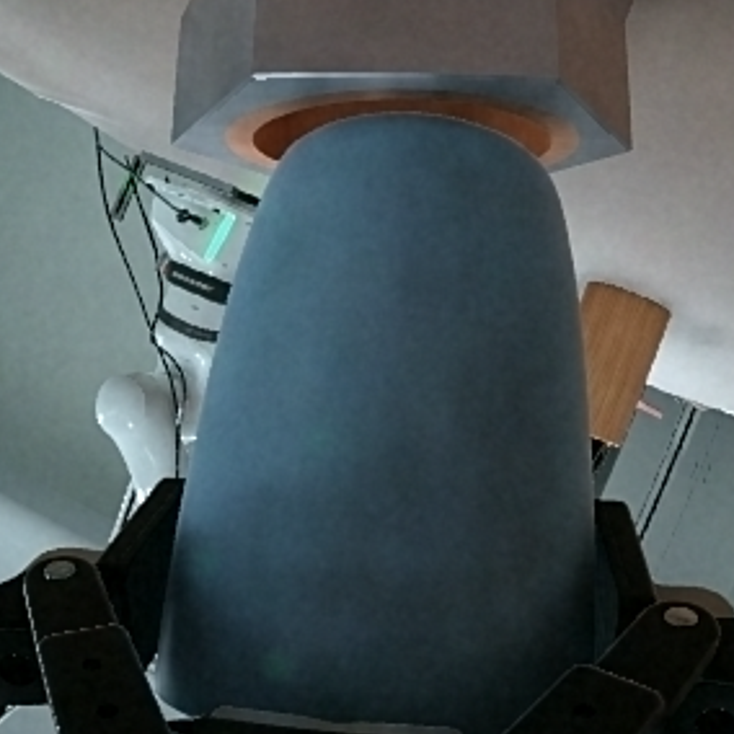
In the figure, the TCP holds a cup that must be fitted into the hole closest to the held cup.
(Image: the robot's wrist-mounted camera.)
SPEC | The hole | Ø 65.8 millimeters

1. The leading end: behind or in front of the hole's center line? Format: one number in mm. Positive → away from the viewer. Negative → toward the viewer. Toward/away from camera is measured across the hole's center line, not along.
-12.2
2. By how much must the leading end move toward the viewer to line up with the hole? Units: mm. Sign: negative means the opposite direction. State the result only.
-12.2
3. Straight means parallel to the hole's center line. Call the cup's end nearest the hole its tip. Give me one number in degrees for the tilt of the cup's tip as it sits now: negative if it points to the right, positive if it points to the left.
-4.1°
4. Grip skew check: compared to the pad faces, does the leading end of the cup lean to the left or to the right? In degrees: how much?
right, 0.9 degrees
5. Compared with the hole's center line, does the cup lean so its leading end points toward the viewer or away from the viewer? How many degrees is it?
away, 12.6 degrees
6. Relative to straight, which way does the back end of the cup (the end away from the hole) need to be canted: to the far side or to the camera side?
Far side
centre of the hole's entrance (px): (402, 145)
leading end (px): (417, 165)
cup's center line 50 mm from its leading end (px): (397, 407)
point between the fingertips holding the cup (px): (392, 517)
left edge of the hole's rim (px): (254, 146)
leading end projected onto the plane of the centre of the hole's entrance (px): (417, 130)
